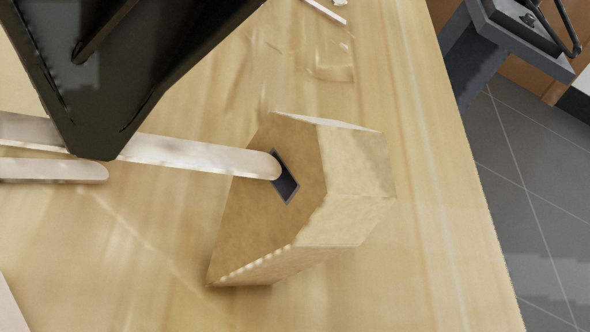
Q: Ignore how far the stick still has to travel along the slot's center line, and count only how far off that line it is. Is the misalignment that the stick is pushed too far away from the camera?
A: No

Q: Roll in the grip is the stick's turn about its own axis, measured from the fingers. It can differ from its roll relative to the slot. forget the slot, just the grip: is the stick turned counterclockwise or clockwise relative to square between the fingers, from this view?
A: clockwise

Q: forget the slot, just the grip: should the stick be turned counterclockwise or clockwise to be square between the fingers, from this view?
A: counterclockwise

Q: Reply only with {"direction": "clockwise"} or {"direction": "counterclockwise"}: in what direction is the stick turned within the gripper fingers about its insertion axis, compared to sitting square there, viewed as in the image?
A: {"direction": "clockwise"}

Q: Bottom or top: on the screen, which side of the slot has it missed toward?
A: top

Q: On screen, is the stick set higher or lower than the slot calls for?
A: higher

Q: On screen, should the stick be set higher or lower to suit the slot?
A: lower

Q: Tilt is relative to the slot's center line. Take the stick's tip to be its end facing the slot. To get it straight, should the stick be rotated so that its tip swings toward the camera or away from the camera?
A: Away from the camera

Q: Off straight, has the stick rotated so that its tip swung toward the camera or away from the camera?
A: Toward the camera

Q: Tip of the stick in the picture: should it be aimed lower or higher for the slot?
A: higher

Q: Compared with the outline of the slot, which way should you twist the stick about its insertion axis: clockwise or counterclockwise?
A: Twist it counterclockwise.
